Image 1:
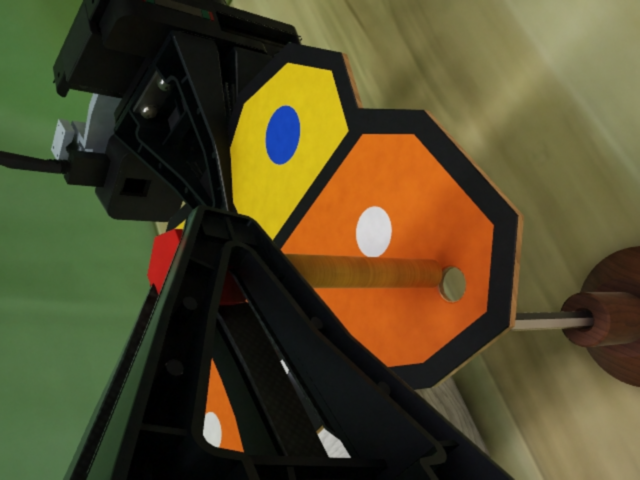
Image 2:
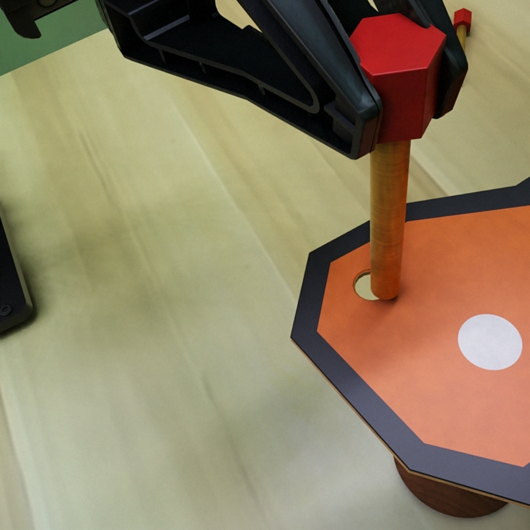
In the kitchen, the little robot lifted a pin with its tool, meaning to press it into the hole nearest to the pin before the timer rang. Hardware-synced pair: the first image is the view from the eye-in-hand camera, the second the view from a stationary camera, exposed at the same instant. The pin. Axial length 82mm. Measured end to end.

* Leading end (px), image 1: (434, 273)
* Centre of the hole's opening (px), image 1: (450, 284)
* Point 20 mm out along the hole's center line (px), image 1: (400, 284)
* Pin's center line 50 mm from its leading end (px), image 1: (291, 271)
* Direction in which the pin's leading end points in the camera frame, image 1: [0.77, 0.04, 0.64]
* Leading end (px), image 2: (385, 289)
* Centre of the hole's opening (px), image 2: (371, 284)
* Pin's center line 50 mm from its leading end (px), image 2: (389, 170)
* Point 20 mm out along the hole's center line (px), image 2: (372, 245)
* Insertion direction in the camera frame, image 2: [0.14, 0.53, 0.83]
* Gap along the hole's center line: 2.4 mm
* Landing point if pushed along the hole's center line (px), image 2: (384, 293)
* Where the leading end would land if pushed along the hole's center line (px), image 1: (440, 273)
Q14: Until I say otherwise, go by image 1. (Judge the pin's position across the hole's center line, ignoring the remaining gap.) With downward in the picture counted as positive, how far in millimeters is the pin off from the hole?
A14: -2.9 mm
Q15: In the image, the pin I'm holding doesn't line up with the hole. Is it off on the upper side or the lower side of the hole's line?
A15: upper
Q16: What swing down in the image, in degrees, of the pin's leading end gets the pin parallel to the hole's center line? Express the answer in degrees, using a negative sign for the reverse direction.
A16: 0
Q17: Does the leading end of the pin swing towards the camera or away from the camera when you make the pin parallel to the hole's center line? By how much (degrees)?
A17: 0°
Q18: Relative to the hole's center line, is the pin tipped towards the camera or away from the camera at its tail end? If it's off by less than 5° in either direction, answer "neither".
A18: neither
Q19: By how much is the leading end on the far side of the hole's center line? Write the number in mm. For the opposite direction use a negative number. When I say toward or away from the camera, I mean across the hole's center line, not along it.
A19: 3.8
